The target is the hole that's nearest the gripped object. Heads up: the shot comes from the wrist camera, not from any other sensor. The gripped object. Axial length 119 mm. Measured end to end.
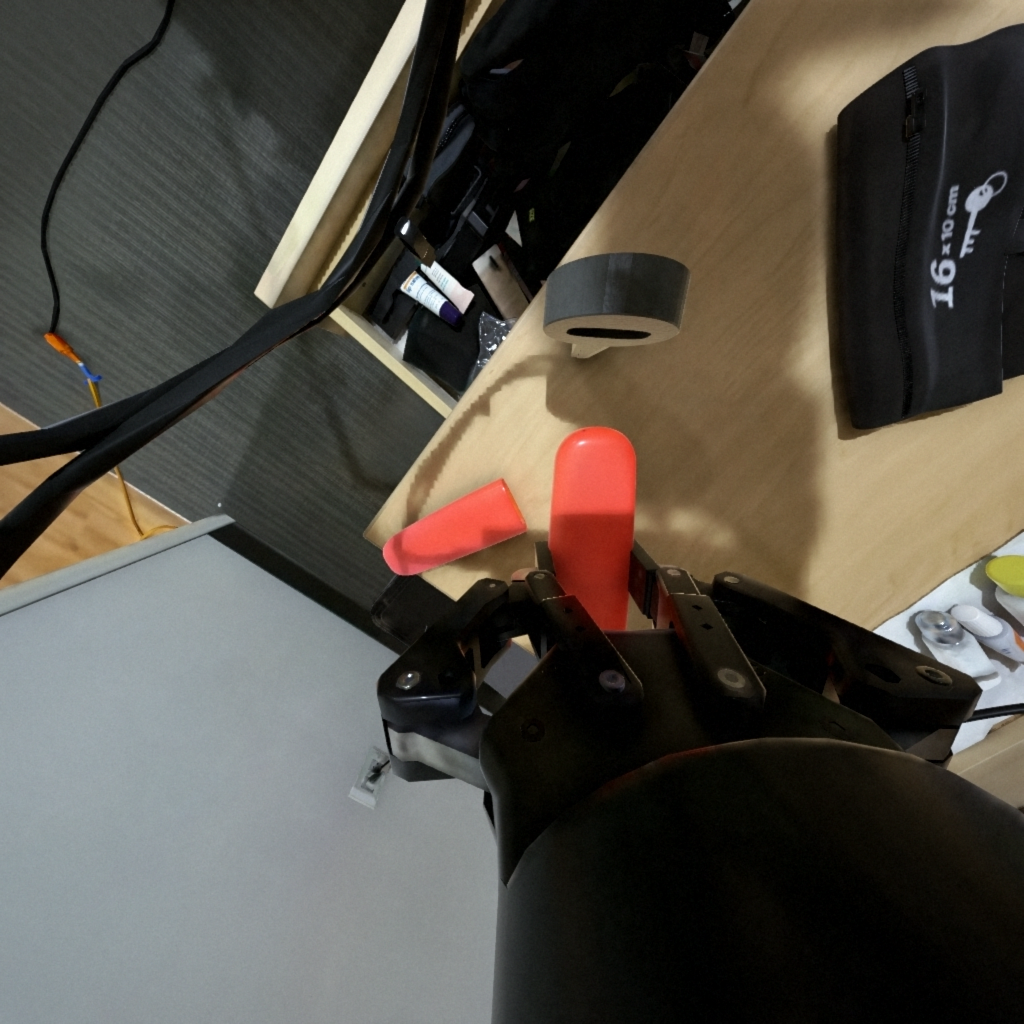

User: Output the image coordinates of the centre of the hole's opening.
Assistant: (607,333)

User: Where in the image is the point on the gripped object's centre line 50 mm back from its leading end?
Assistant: (589,532)

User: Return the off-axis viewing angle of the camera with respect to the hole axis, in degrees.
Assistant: 78 degrees

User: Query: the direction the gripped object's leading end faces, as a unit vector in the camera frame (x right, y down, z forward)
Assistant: [-0.01, -0.96, -0.29]

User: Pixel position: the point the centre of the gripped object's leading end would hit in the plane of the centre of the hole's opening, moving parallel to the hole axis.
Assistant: (610,326)

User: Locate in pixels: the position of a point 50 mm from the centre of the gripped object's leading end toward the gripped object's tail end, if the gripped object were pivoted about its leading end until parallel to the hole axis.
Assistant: (581,531)

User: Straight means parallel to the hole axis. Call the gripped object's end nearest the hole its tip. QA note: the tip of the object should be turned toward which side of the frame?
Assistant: Right

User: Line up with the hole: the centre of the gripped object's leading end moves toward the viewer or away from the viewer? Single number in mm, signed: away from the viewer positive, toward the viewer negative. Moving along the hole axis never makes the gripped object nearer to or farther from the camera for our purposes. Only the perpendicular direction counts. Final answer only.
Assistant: 12.4

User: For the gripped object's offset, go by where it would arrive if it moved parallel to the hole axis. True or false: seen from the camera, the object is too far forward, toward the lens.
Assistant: True
